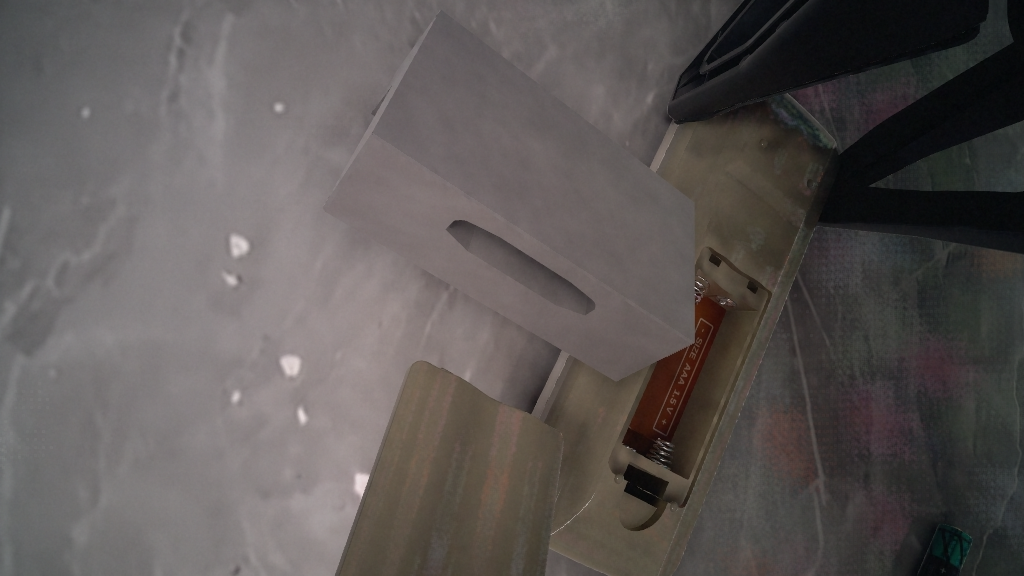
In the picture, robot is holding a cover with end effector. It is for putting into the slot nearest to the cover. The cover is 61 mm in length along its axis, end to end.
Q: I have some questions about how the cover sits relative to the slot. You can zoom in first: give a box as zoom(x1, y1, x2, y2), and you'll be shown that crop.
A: zoom(290, 70, 780, 560)
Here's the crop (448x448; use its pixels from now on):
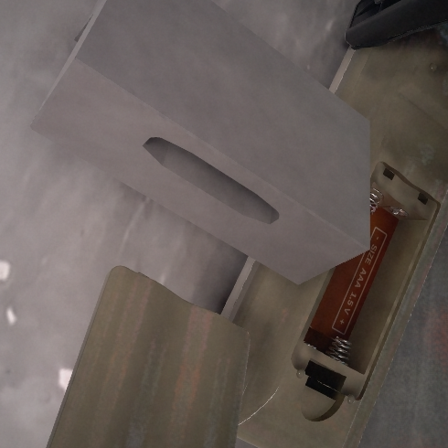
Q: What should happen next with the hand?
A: It's lined up and straight, so guide it straight in.
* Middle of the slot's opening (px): [214, 182]
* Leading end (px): [185, 293]
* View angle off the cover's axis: 59.8°
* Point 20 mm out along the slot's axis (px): [191, 280]
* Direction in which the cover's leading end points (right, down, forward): [0.18, -0.75, 0.64]
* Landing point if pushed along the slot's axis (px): [212, 183]
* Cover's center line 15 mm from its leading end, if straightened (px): [162, 392]
